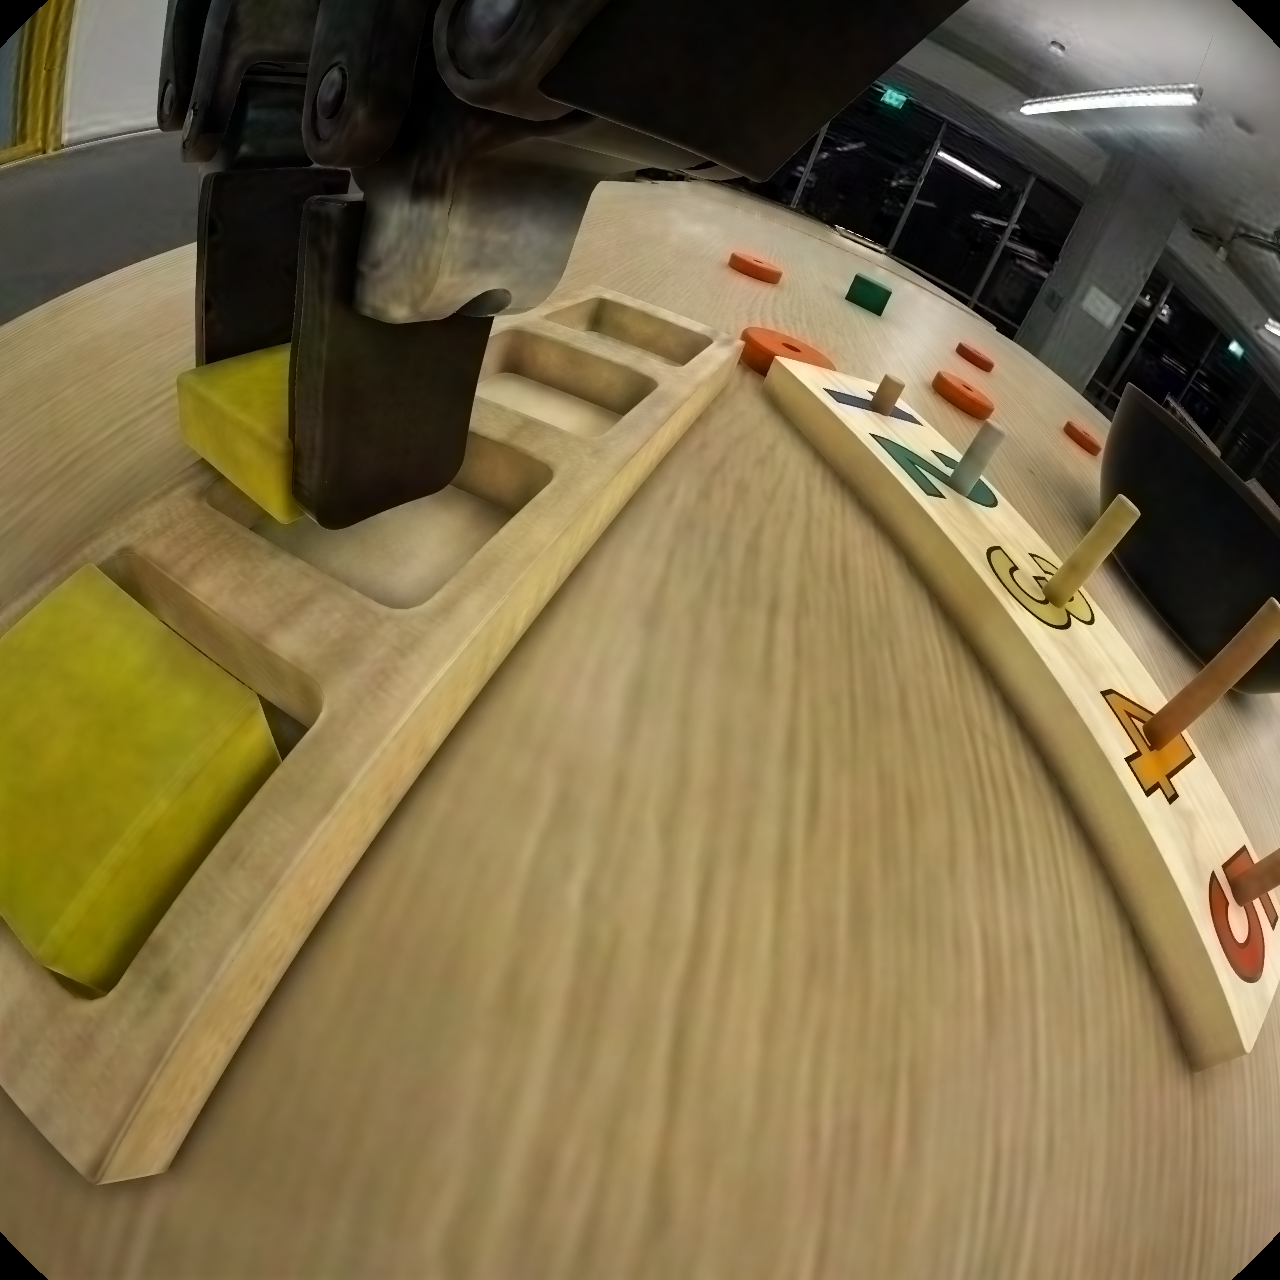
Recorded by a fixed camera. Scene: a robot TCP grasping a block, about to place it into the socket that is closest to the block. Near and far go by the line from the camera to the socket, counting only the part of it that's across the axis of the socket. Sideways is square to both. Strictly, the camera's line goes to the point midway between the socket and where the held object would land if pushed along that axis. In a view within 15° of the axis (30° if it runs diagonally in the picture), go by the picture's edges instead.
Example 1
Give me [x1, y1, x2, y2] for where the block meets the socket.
[60, 160, 710, 810]
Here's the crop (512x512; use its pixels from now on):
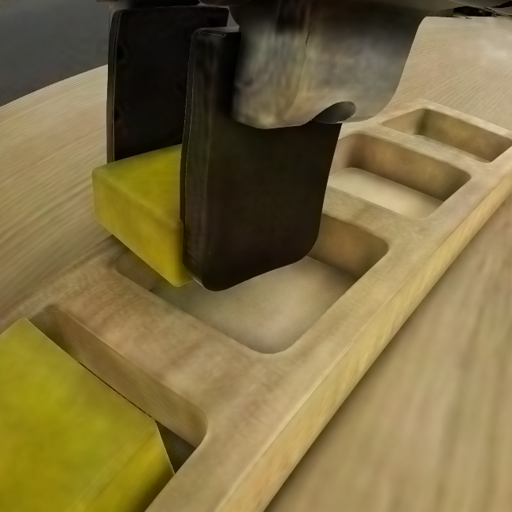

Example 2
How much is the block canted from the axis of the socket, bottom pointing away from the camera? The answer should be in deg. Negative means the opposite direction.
-4

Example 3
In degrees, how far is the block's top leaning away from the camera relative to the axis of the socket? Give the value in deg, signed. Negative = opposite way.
4

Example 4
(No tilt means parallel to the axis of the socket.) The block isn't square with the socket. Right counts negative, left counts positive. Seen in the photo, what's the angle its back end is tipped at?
-2°

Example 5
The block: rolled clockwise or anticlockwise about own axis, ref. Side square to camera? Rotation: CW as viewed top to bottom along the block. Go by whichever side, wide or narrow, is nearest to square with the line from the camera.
Anticlockwise

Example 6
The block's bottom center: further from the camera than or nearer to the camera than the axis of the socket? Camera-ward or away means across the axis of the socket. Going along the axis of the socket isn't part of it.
Further

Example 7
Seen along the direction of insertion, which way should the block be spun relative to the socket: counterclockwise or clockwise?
It should be spun counterclockwise.

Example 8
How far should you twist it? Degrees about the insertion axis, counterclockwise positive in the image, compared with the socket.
+10

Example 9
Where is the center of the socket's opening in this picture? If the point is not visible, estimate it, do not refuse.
(253, 249)

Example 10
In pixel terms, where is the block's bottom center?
(202, 222)

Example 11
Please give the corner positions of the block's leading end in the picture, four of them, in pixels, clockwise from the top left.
(93, 221), (221, 178), (318, 230), (176, 291)

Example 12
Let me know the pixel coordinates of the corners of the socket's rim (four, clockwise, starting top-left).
(103, 263), (243, 182), (397, 244), (275, 361)

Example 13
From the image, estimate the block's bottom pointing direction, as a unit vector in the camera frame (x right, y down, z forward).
[-0.29, 0.71, 0.65]

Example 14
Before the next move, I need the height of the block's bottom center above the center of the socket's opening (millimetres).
1.9 mm

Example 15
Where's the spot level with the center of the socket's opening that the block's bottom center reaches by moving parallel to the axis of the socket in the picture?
(202, 231)
